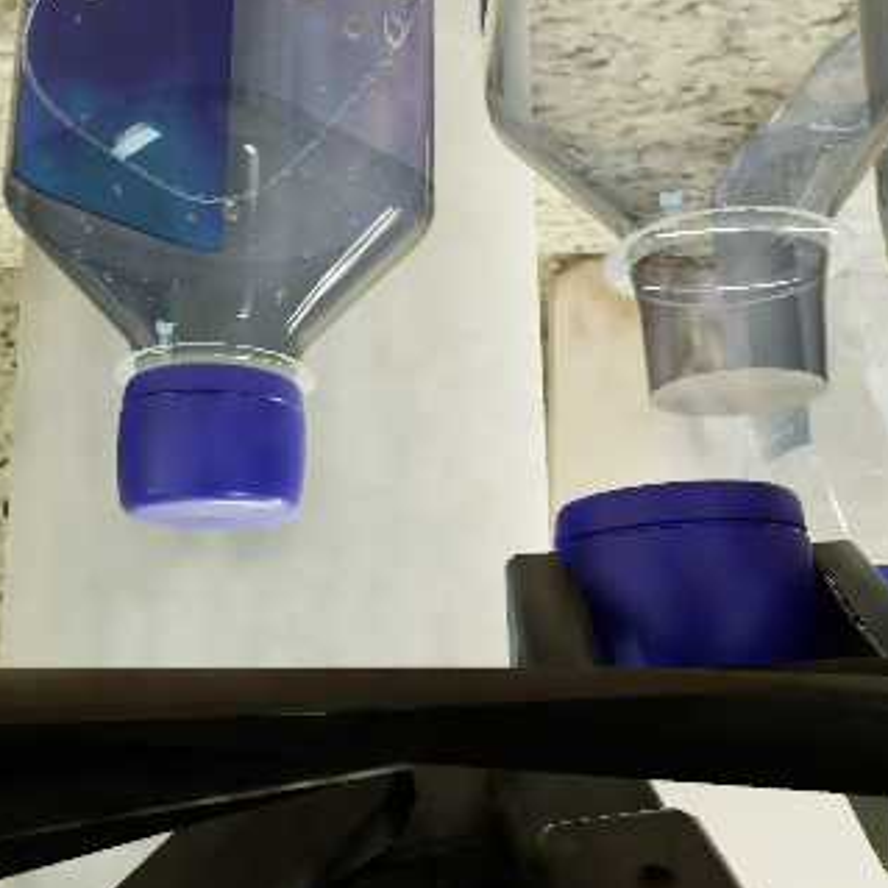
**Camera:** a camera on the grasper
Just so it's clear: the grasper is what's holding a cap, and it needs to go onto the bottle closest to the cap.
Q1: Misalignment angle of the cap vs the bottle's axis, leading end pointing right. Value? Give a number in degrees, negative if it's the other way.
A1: -1.2

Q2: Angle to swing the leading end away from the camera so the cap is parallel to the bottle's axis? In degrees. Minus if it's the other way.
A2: 0.8

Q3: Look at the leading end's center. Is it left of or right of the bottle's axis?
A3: left

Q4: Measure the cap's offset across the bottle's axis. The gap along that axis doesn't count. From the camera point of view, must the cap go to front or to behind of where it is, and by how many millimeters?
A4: To behind, 12.5 mm

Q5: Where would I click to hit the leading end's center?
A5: [676, 504]

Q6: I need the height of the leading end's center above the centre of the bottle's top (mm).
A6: 16.5 mm

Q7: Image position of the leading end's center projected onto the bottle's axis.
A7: [747, 519]

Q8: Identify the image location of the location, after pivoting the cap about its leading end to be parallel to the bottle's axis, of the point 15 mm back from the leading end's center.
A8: [684, 629]

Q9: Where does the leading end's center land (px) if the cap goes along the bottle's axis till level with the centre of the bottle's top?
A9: [667, 372]

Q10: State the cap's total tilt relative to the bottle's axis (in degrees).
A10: 1.5 degrees
